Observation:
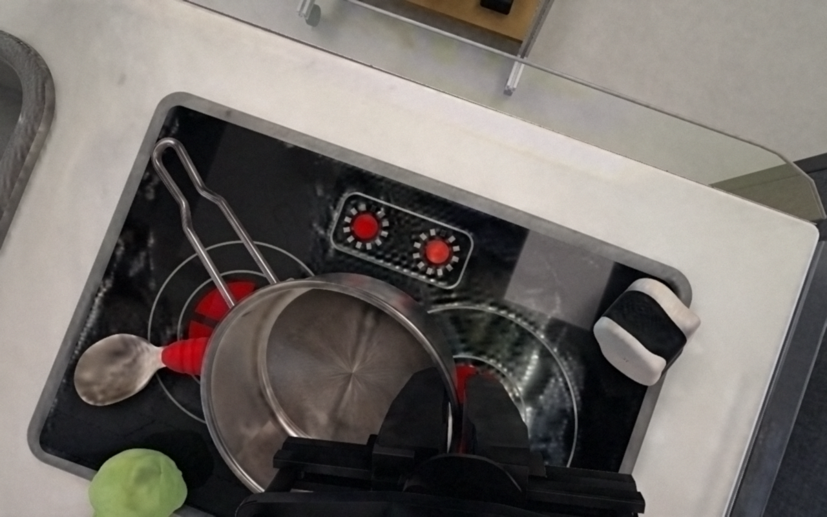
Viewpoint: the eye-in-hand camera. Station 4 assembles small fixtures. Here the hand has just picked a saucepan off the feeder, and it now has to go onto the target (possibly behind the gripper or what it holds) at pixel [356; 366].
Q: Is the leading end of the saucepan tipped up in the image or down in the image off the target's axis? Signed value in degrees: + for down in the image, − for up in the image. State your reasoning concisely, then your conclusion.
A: Leading end at [352, 372]
30 mm back along its center line: [325, 412]
If it were straight, that would be at [339, 390]
The difference has a component of 23.2 px down in the image
At about 2.85 px/mm, that's 23.2 / 2.85 = 8.1 mm
Its tail end leans asin(8.1 / 30) = 16° that way, so its leading end points up in the image
Answer: -16
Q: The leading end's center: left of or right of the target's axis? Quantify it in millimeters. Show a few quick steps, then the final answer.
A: Leading end at [352, 372], target at [356, 366]
Gap along the axis ≈ 24.9 mm
Pushed straight on, it lands at [361, 361]
Its miss has a component of 4.7 px right
Scale that way ≈ 2.07 px/mm
Offset = 4.7 / 2.07 = 2.3 mm
Answer: 2.3 mm right
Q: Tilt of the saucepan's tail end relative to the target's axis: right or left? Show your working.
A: Leading end at [352, 372]
30 mm back along its center line: [325, 412]
If it were straight, that would be at [339, 390]
The difference has a component of 14.6 px left
At about 2.8 px/mm, that's 14.6 / 2.8 = 5.2 mm
Its tail end leans asin(5.2 / 30) = 10° that way, so its leading end points right
Answer: Left
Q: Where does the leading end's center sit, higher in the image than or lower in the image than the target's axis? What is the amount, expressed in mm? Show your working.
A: Leading end at [352, 372], target at [356, 366]
Gap along the axis ≈ 24.9 mm
Pushed straight on, it lands at [361, 361]
Its miss has a component of 5.3 px up in the image
Scale that way ≈ 2.1 px/mm
Offset = 5.3 / 2.1 = 2.5 mm
Answer: 2.5 mm higher
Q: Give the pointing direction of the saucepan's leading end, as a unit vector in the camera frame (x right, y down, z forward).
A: [0.19, -0.22, 0.96]
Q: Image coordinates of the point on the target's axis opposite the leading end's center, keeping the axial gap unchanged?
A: [347, 378]
